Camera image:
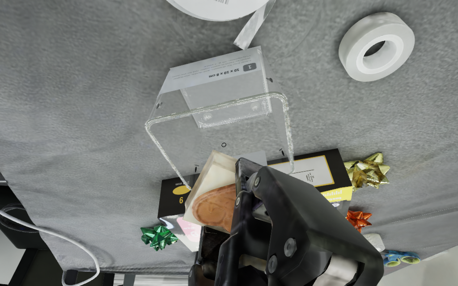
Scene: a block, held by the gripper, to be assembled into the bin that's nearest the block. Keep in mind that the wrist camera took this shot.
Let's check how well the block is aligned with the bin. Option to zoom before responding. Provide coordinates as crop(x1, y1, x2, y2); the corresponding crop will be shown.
crop(70, 0, 340, 270)
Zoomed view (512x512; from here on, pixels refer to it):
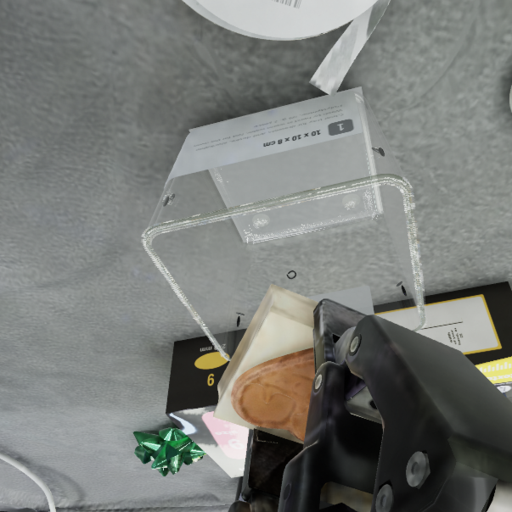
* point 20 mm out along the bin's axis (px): (303, 329)
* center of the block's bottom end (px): (304, 358)
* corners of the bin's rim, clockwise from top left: (143, 237), (401, 179), (421, 330), (232, 364)
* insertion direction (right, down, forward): [-0.05, -0.76, 0.65]
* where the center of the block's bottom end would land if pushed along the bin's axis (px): (300, 291)
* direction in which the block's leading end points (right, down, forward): [-0.04, -0.49, 0.87]
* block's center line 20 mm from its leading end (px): (306, 395)
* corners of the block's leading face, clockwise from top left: (271, 282), (395, 332), (332, 422), (217, 383)

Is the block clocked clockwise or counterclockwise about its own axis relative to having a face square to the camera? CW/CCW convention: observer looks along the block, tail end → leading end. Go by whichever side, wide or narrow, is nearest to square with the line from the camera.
clockwise
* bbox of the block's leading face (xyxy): [217, 282, 395, 422]

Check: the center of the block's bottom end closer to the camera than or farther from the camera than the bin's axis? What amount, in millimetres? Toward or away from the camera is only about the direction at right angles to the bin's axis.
farther, 1.1 mm

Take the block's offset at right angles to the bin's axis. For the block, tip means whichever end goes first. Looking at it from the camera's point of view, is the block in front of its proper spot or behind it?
behind

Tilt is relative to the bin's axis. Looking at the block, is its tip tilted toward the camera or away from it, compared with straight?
away

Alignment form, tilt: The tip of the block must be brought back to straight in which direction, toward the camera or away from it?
The tip must be brought back 20° toward the camera.

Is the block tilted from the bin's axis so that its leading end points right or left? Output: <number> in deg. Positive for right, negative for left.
0
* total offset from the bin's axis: 1.1 mm
